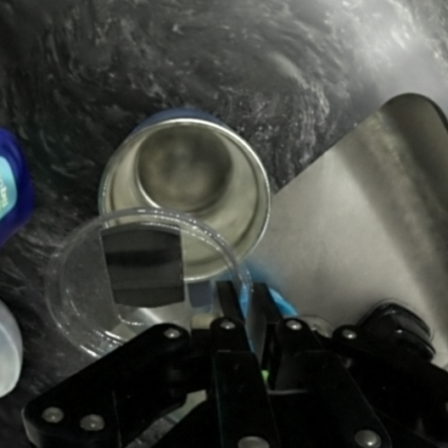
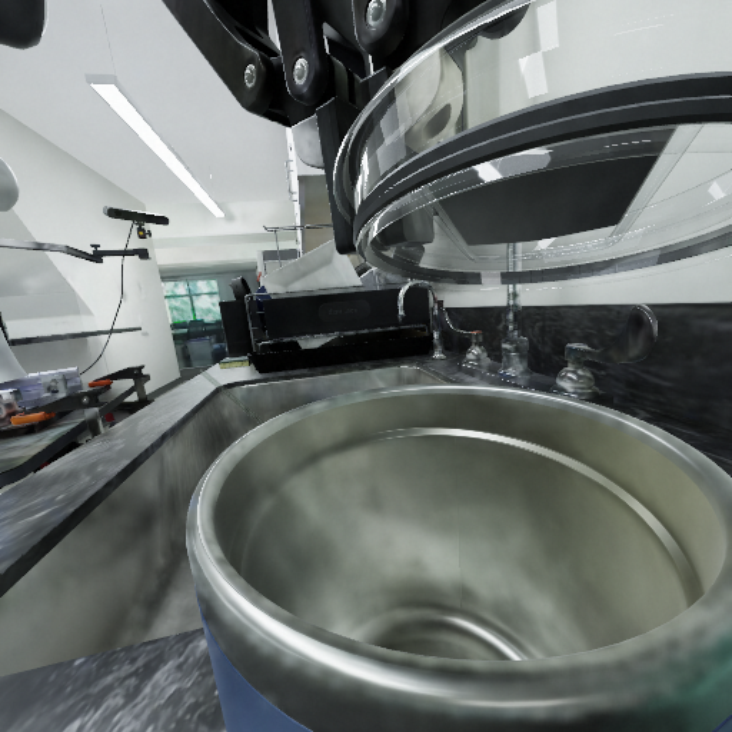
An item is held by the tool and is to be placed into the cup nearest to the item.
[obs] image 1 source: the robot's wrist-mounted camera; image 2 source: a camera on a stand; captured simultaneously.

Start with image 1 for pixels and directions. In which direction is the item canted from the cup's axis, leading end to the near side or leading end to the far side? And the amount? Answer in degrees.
10.3 degrees to the near side
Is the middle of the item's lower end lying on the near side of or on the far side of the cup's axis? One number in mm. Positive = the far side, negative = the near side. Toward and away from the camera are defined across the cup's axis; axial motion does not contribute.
+26.6
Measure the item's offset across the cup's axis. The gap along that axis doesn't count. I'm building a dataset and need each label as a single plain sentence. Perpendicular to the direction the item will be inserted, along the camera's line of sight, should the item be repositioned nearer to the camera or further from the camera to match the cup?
It should be repositioned nearer to the camera.
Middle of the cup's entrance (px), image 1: [185, 205]
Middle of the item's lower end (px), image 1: [149, 283]
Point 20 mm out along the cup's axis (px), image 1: [186, 218]
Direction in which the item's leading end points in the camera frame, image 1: [0.03, -0.62, 0.79]
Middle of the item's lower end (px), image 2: [533, 259]
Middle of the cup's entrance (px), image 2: [427, 437]
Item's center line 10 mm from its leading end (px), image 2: [535, 214]
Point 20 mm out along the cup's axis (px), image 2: [422, 342]
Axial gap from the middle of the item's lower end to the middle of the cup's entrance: 34.9 mm
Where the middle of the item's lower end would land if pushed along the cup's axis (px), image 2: [531, 406]
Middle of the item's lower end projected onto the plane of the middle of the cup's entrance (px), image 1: [153, 252]
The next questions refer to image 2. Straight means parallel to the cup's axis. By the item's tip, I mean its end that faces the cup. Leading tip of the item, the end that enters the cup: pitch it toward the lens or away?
Away
